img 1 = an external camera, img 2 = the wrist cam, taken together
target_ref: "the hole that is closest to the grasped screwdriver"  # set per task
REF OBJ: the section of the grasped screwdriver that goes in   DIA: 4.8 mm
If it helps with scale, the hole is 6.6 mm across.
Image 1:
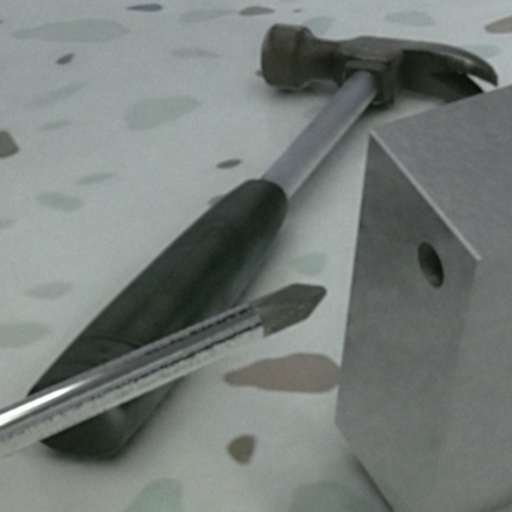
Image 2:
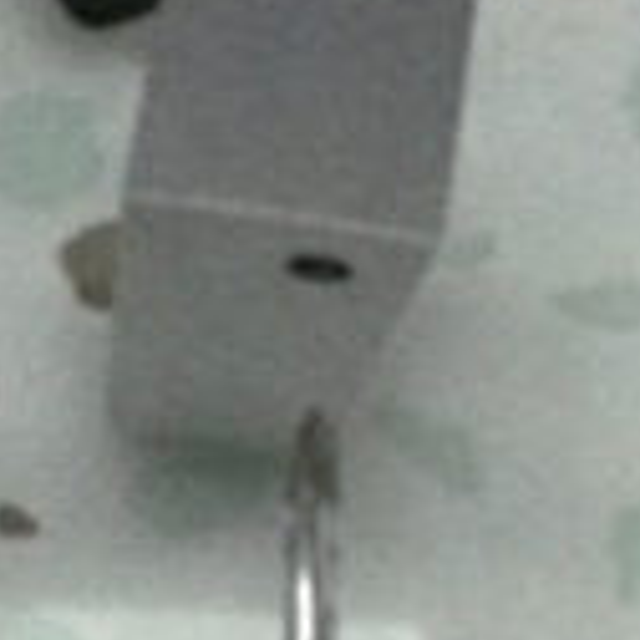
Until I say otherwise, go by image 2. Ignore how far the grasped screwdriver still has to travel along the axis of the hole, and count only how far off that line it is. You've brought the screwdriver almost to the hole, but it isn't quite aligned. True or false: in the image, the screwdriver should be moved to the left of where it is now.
True
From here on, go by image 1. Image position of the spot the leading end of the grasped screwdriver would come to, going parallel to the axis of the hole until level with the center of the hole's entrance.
(438, 248)
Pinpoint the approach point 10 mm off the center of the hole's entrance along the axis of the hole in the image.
(365, 289)
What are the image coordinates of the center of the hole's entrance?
(430, 265)
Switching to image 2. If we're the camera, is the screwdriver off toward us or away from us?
toward us
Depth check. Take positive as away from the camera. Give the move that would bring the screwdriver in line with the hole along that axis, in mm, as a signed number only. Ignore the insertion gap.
+4.0
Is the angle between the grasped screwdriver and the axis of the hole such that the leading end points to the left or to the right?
Left
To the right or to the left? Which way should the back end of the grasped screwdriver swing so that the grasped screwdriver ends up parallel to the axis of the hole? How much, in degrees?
Left, 6°
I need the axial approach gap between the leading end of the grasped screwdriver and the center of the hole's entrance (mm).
16.9 mm
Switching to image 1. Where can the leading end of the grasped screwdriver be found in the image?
(324, 290)
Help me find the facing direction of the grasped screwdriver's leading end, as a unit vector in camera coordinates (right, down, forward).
[0.73, -0.29, 0.61]
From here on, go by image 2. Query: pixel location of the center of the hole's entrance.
(319, 268)
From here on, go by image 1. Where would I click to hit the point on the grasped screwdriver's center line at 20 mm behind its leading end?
(181, 353)
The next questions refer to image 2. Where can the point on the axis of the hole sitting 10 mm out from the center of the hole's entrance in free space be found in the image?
(306, 357)
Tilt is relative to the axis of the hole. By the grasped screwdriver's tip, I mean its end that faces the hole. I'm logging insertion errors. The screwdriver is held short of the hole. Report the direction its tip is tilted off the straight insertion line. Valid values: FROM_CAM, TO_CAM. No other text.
FROM_CAM
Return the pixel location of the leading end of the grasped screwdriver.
(315, 407)
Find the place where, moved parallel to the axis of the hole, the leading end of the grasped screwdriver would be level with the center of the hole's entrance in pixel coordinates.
(338, 252)
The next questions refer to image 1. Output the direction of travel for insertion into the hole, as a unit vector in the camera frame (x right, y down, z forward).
[0.80, -0.27, 0.54]
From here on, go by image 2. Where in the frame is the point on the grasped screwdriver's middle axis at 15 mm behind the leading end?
(312, 557)
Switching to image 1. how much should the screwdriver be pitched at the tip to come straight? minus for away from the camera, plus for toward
+5°
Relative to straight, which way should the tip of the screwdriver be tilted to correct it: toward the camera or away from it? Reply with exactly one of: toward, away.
toward
